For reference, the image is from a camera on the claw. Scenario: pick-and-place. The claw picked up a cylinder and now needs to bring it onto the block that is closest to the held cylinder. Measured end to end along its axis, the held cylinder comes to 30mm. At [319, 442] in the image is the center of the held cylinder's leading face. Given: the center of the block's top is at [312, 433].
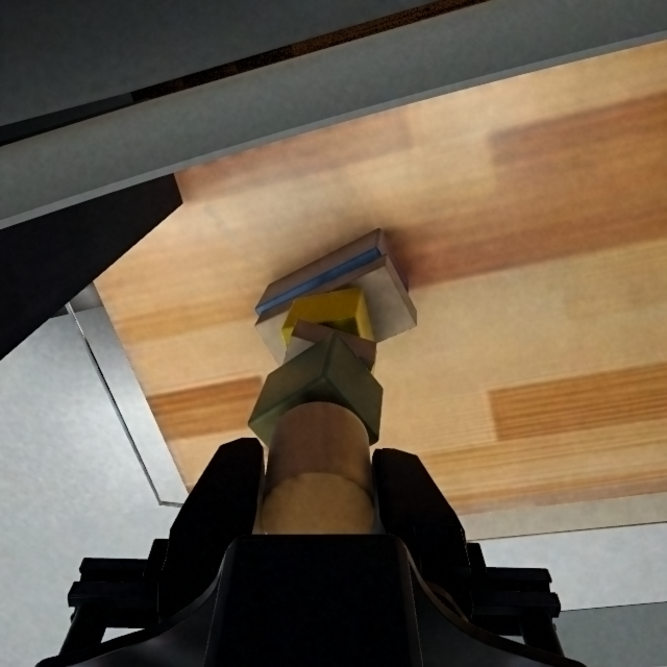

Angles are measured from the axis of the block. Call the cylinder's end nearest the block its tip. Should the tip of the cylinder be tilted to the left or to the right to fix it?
The tip should be tilted to the right.
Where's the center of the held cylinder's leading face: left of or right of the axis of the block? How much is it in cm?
Right, 0.27 cm
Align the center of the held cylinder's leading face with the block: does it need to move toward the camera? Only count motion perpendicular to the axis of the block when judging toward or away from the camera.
No
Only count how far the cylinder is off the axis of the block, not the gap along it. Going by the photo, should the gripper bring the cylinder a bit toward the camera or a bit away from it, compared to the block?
A bit away from the camera, 2.7 mm.
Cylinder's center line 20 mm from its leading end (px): [318, 488]
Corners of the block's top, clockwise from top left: [244, 425], [323, 375], [380, 442], [301, 486]
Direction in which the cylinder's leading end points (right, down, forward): [-0.01, -0.45, 0.89]
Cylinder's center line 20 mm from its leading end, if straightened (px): [309, 487]
